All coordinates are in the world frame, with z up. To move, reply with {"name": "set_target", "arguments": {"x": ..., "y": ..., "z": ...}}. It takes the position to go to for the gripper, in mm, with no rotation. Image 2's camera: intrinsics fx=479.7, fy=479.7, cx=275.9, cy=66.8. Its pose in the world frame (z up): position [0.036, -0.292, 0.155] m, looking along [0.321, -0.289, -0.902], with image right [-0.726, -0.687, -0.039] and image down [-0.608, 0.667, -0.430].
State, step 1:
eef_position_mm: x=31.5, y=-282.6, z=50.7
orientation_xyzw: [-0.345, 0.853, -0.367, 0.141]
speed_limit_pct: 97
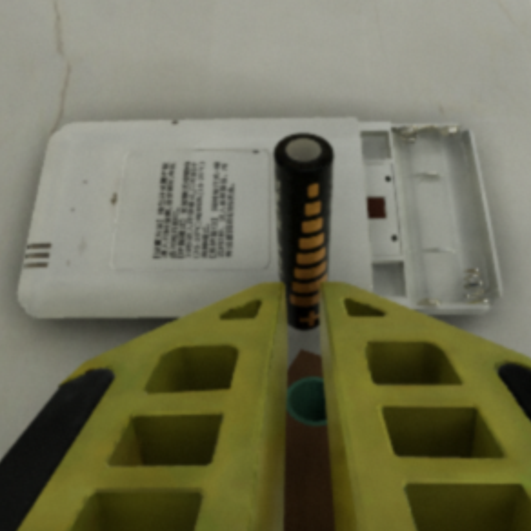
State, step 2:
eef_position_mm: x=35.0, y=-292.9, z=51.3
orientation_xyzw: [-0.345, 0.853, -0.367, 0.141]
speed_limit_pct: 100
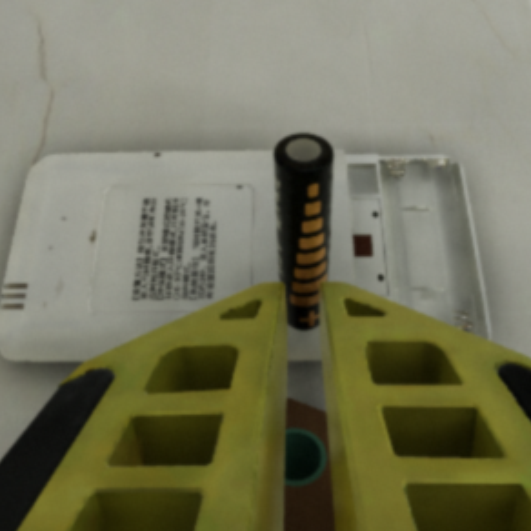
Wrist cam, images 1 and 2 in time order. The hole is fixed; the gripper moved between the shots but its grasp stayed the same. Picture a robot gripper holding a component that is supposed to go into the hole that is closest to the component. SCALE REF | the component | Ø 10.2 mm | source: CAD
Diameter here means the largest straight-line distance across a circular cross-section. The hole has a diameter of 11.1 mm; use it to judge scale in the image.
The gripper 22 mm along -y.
{"name": "set_target", "arguments": {"x": 35.0, "y": -314.9, "z": 51.3}}

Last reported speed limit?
100%

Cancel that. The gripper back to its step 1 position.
{"name": "set_target", "arguments": {"x": 31.5, "y": -282.6, "z": 50.7}}
